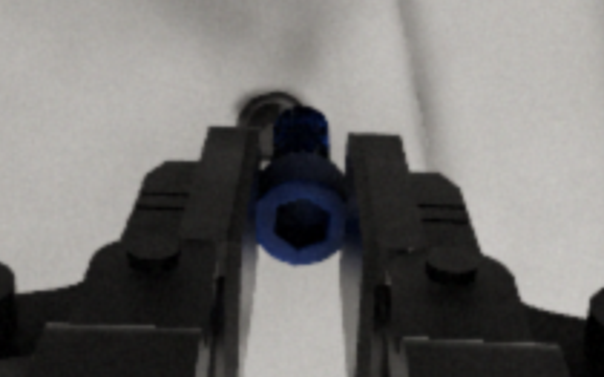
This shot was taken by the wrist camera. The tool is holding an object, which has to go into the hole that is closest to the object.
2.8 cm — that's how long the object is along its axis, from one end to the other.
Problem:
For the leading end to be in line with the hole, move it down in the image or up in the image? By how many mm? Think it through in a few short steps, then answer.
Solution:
Leading end at (301, 128), hole at (272, 126)
Gap along the axis ≈ 9.6 mm
Pushed straight in, it lands at (281, 108)
Its miss has a component of 17.8 px up in the image
Scale that way ≈ 6.07 px/mm
Offset = 17.8 / 6.07 = 2.9 mm
=> 2.9 mm down
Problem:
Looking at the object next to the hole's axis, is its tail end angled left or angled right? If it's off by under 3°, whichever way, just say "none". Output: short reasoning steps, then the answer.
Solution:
Leading end at (301, 128)
20 mm back along its center line: (301, 193)
If it were straight, that would be at (348, 179)
The difference has a component of 45.1 px left
At about 7.17 px/mm, that's 45.1 / 7.17 = 6.3 mm
Its tail end leans asin(6.3 / 20) = 18° that way, so its leading end points right
=> left
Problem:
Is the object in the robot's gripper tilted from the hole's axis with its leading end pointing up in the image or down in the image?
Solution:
up
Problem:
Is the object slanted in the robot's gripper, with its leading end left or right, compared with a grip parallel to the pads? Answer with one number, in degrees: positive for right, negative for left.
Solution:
-1
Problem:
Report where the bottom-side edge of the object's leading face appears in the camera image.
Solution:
(301, 153)
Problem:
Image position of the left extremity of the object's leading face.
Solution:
(273, 128)
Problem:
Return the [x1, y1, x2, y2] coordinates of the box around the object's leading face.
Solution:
[273, 103, 328, 153]
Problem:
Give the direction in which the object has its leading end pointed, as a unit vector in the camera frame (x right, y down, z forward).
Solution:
[-0.01, -0.41, 0.91]
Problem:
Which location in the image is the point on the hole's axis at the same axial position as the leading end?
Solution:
(291, 148)
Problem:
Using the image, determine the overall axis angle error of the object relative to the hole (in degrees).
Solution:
19
